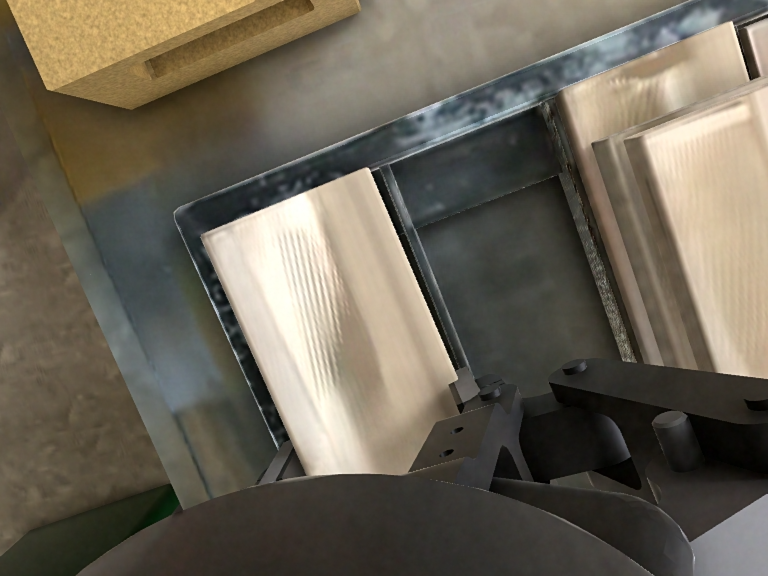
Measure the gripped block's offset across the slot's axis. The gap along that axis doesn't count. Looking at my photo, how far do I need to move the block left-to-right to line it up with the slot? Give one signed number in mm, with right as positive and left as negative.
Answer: +0.8 mm
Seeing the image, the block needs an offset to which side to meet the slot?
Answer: The right
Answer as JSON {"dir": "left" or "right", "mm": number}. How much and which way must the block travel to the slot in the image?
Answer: {"dir": "right", "mm": 0.8}
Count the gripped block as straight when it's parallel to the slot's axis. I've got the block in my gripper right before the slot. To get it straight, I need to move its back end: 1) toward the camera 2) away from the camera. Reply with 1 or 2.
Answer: 2
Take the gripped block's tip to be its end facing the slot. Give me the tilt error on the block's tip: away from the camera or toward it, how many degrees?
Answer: Away from the camera, 5°
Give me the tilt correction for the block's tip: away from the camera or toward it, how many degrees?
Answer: Toward the camera, 5°
